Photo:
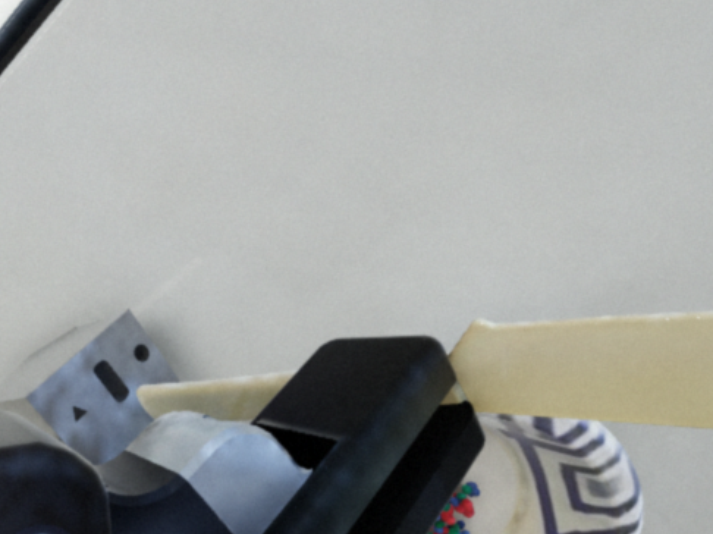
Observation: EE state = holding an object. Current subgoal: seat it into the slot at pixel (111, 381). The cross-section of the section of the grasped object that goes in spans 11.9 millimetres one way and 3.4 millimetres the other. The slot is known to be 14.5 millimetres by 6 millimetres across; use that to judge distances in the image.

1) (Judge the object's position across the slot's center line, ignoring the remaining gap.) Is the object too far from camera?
No

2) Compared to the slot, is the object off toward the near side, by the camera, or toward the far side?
Toward the near side, 5.4 mm.

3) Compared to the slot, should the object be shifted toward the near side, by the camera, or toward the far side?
Toward the far side, 5.4 mm.

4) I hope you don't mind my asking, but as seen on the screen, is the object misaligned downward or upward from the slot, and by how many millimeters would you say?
Downward, 8.1 mm

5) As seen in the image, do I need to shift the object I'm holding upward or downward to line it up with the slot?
upward

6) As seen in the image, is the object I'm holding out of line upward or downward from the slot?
downward
